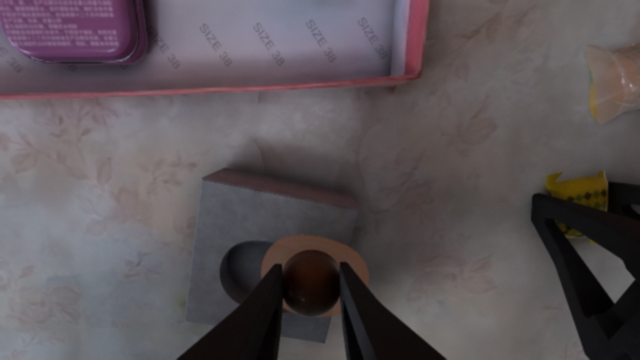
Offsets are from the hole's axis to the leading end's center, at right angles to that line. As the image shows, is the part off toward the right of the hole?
Yes

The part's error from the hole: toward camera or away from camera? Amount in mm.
Toward camera, 11 mm.

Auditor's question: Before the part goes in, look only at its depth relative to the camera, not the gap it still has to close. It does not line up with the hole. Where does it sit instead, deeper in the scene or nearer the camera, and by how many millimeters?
Nearer the camera, 11 mm

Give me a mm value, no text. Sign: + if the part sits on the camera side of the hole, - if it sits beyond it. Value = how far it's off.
11

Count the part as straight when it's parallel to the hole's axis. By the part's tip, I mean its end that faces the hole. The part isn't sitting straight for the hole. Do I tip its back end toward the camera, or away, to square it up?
Away

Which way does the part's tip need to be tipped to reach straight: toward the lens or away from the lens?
Toward the lens, by 4°.

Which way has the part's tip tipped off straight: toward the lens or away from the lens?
Away from the lens, by 4°.
